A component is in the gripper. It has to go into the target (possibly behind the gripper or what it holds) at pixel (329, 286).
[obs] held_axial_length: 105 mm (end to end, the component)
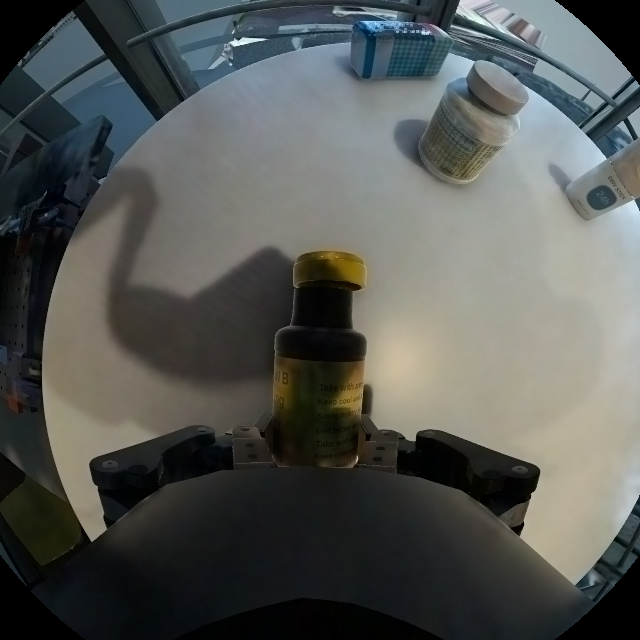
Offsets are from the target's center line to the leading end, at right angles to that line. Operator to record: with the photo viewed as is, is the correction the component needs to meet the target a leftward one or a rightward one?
Rightward
